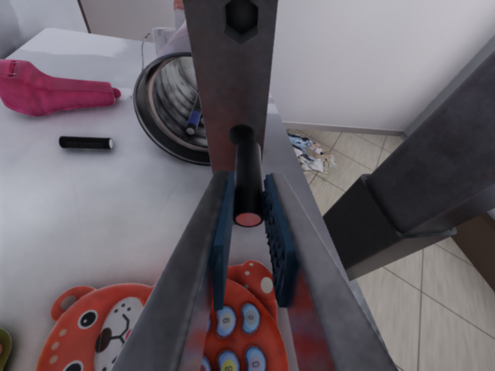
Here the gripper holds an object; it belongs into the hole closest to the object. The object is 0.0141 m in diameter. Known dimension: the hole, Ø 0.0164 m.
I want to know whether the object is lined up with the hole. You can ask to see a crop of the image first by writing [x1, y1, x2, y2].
[190, 100, 310, 220]
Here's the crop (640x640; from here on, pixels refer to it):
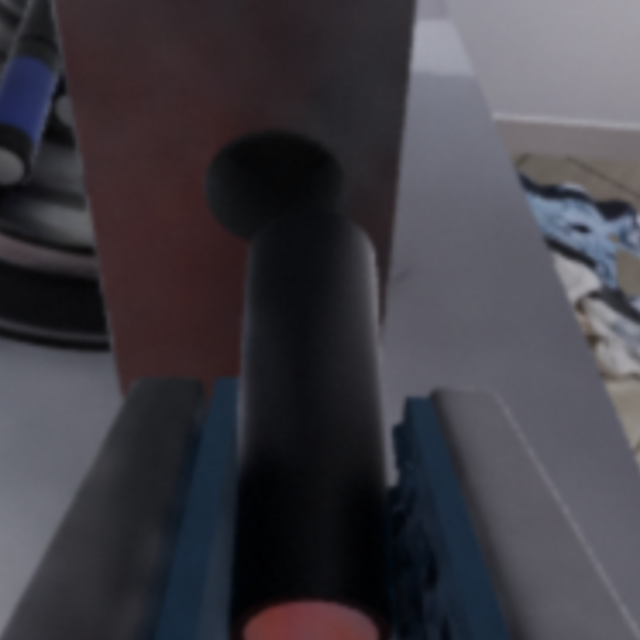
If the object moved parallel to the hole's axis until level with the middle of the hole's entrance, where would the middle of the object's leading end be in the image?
(312, 208)
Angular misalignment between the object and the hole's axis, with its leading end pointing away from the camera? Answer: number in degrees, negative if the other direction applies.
2
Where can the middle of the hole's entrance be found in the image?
(275, 191)
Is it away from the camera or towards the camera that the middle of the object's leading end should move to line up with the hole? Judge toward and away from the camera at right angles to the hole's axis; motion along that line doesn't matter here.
towards
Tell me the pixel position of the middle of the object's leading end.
(311, 250)
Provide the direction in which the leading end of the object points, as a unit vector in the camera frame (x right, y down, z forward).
[0.00, -0.76, 0.65]
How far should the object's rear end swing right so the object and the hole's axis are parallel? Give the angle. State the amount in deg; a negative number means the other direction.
-1
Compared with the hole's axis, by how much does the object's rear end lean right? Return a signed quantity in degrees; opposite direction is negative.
1
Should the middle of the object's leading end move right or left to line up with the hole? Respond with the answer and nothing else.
left
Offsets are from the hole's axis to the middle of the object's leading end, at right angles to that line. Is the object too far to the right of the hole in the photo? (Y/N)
Y
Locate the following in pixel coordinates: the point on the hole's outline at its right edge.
(347, 194)
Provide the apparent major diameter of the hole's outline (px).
143
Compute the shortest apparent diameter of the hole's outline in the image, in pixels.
116
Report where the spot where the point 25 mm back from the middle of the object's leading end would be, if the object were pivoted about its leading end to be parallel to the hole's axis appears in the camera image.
(307, 417)
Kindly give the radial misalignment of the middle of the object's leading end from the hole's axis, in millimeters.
4.9
